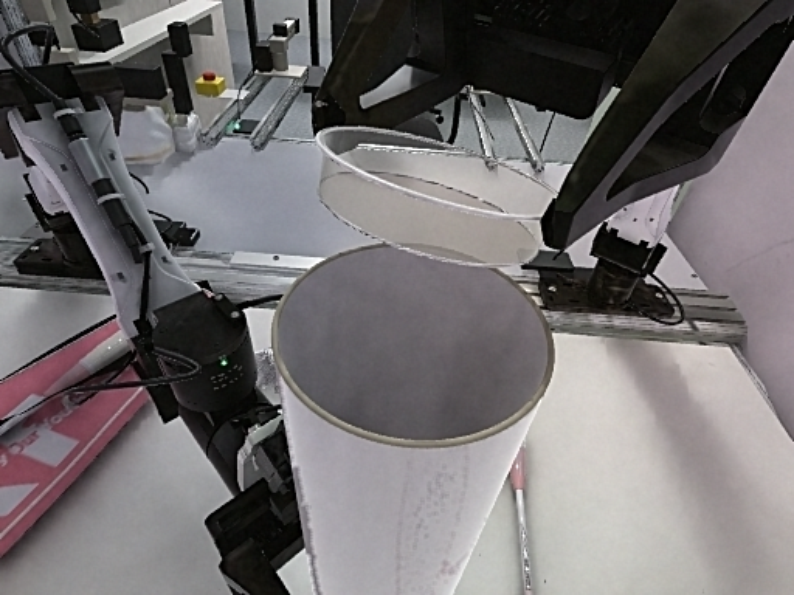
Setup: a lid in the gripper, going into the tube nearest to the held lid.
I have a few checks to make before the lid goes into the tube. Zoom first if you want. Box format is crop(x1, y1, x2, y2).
crop(70, 50, 560, 540)
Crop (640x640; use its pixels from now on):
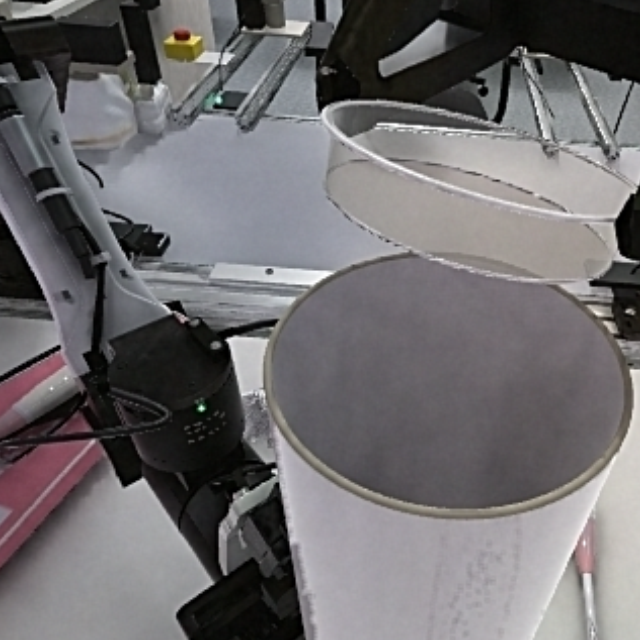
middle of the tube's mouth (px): (449, 354)
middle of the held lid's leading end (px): (469, 212)
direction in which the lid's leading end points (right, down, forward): [-0.24, 0.84, 0.48]
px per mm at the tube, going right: 5.6
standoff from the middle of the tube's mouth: 10.3 mm
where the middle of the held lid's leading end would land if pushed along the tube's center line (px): (464, 253)
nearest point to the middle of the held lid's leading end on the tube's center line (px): (455, 310)
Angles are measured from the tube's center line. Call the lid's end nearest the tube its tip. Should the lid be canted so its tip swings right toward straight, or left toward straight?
Right
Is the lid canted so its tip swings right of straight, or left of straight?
Left
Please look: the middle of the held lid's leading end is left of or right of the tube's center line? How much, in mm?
0.2 mm right
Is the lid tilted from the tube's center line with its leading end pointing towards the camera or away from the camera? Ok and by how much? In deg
12° towards
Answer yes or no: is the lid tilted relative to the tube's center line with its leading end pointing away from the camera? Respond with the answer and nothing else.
no
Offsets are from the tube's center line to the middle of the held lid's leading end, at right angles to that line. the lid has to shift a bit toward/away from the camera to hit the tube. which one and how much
toward, 32.5 mm
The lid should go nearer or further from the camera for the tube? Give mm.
Nearer, 32.5 mm.
